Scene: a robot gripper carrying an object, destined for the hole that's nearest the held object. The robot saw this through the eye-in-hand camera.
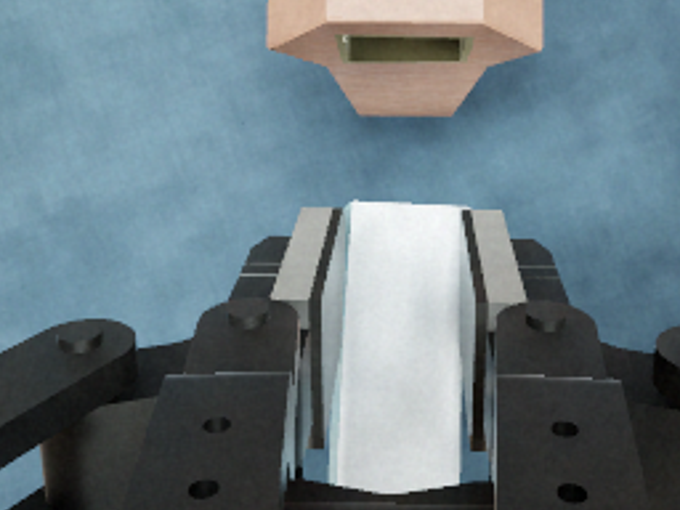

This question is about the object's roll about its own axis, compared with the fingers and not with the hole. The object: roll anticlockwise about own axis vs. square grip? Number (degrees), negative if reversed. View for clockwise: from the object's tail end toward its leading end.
-11
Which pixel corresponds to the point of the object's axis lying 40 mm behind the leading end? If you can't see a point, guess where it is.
x=399, y=452
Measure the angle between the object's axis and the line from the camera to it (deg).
75 degrees
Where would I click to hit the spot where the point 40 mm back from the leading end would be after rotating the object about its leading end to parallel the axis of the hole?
x=400, y=448
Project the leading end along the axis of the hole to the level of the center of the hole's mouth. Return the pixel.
x=402, y=50
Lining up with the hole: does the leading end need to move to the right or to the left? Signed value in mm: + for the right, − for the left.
0.4
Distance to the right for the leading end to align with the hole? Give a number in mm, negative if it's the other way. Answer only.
0.4
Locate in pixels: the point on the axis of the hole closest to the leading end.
x=404, y=209
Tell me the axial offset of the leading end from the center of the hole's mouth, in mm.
27.9 mm
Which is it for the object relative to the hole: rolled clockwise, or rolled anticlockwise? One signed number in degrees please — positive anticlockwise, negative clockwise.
-11
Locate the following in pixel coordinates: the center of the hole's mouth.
x=405, y=50
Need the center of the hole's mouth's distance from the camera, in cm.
17.0 cm
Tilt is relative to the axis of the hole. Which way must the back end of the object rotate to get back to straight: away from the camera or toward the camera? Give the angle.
Away from the camera, 12°
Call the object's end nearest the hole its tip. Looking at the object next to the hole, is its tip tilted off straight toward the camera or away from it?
Its tip is tilted off away from the camera.
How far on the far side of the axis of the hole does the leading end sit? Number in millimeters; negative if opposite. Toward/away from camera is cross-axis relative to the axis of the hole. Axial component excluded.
-0.2
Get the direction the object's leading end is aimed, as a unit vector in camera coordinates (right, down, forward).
[0.00, -0.95, 0.31]
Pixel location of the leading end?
x=401, y=209
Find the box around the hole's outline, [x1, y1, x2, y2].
[341, 36, 467, 62]
